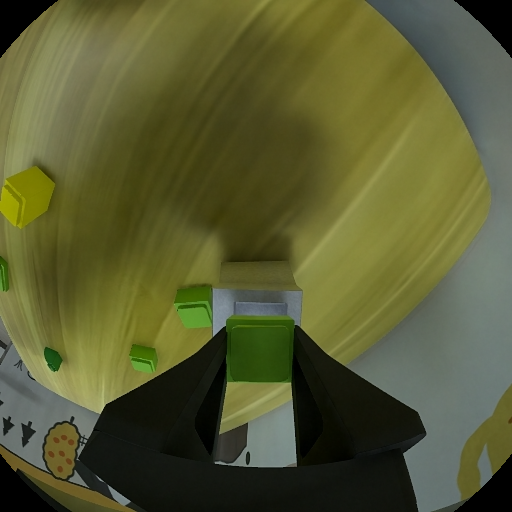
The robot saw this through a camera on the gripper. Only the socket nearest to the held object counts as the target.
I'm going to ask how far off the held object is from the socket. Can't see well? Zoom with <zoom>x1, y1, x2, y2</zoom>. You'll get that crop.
<zoom>230, 270, 340, 380</zoom>
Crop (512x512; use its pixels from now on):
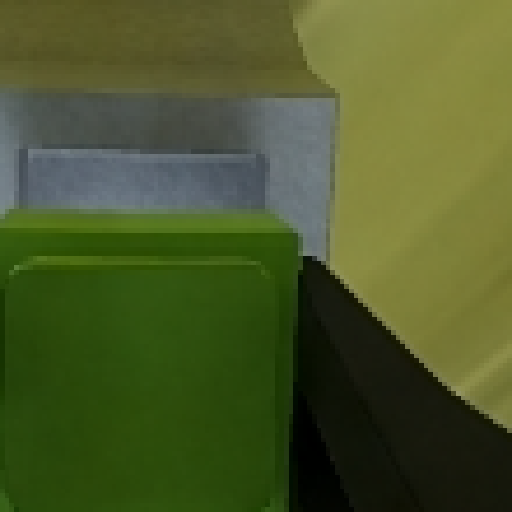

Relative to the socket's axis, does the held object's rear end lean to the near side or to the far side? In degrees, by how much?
10 degrees to the near side

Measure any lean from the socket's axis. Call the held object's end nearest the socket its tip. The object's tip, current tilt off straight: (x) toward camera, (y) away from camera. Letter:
y

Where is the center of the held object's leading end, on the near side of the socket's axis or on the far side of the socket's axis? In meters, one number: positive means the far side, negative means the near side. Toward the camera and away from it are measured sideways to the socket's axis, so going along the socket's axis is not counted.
0.002

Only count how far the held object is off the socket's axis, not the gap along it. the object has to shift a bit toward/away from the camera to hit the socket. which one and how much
toward, 2 mm

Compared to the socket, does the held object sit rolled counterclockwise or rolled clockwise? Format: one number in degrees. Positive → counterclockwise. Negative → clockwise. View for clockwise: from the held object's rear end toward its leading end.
1

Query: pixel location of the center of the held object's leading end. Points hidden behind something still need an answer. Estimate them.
(139, 343)

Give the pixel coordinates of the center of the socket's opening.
(139, 271)

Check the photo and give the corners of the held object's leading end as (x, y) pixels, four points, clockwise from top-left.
(5, 209), (276, 211), (270, 466), (5, 464)

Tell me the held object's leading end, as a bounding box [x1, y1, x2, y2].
[5, 209, 276, 466]

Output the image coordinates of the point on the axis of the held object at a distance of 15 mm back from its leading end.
(139, 375)

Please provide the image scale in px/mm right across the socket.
7.3

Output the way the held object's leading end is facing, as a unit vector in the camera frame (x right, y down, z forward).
[0.02, 0.16, 0.99]

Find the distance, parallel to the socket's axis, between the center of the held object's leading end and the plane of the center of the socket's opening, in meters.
0.021 m

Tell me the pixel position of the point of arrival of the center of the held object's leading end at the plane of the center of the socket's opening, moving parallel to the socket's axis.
(139, 284)

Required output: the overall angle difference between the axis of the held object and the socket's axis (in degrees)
10
